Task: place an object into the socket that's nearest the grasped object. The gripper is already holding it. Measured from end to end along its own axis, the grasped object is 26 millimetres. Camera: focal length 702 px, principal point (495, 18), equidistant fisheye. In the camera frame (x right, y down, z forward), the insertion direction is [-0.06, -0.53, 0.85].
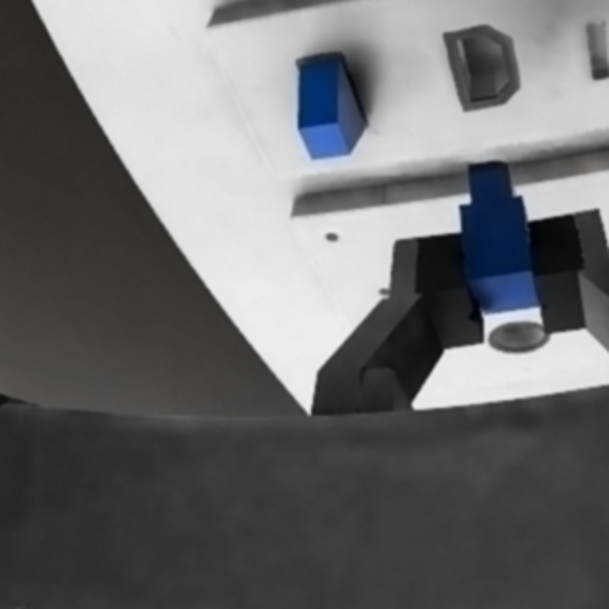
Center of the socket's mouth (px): (484, 69)
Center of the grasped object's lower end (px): (493, 180)
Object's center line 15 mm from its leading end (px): (500, 244)
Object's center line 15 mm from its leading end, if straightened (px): (497, 234)
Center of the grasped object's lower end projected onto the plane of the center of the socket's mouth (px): (487, 100)
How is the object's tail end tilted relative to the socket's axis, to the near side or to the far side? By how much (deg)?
15° to the far side
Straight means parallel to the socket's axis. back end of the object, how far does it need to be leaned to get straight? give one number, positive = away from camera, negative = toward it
-15°
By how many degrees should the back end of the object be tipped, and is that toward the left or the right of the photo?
2°, toward the left.
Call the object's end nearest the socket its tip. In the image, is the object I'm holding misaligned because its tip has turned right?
No
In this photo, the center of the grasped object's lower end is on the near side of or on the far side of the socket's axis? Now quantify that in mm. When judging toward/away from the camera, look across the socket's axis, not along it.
9.4 mm to the far side
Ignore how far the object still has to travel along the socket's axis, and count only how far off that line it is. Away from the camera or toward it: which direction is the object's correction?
Toward the camera.
